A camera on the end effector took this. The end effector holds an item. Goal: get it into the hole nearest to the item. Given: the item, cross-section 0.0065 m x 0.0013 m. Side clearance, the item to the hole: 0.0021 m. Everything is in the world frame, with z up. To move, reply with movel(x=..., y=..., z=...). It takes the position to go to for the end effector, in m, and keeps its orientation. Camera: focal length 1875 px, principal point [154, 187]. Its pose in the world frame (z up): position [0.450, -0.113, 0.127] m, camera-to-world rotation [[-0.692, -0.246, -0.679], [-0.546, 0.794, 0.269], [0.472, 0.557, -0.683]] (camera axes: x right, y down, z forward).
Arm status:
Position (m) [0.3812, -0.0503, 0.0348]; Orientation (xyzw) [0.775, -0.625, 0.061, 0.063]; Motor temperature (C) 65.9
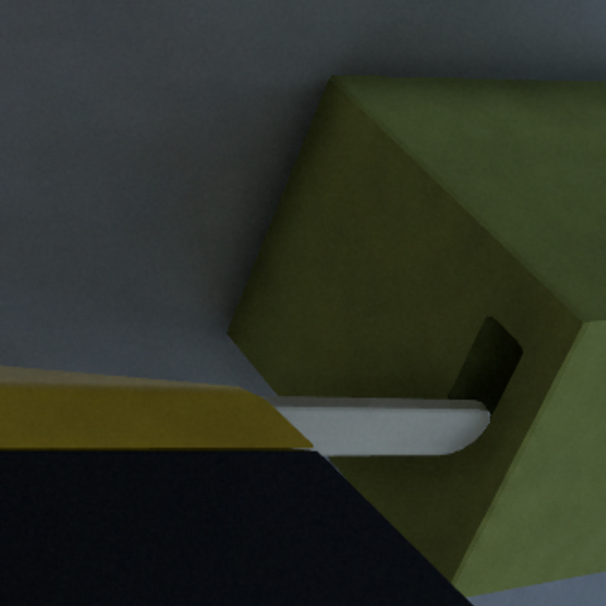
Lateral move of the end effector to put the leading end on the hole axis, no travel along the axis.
movel(x=0.3822, y=-0.0535, z=0.0317)
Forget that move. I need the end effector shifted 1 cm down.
movel(x=0.3812, y=-0.0503, z=0.0248)
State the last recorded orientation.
[0.775, -0.625, 0.061, 0.063]
